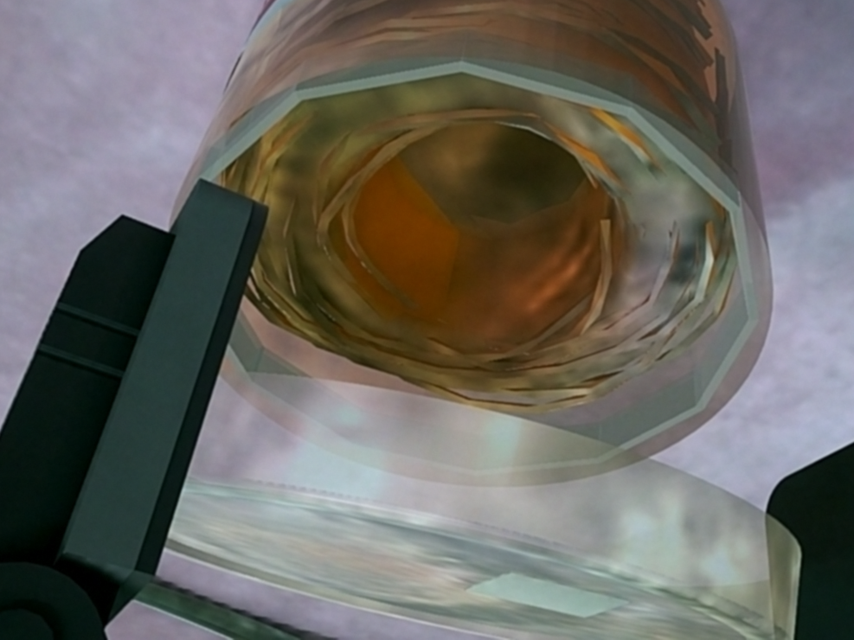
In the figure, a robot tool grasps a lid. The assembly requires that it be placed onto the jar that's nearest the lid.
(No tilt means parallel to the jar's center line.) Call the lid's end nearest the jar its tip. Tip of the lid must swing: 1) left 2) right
1
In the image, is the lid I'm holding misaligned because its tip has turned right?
Yes
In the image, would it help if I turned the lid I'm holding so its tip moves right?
No
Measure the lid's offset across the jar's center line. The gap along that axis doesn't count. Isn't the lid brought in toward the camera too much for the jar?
No
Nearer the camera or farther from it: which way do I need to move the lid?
Nearer the camera.
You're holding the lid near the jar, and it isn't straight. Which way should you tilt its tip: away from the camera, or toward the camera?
away
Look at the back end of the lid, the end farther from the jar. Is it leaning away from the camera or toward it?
Away
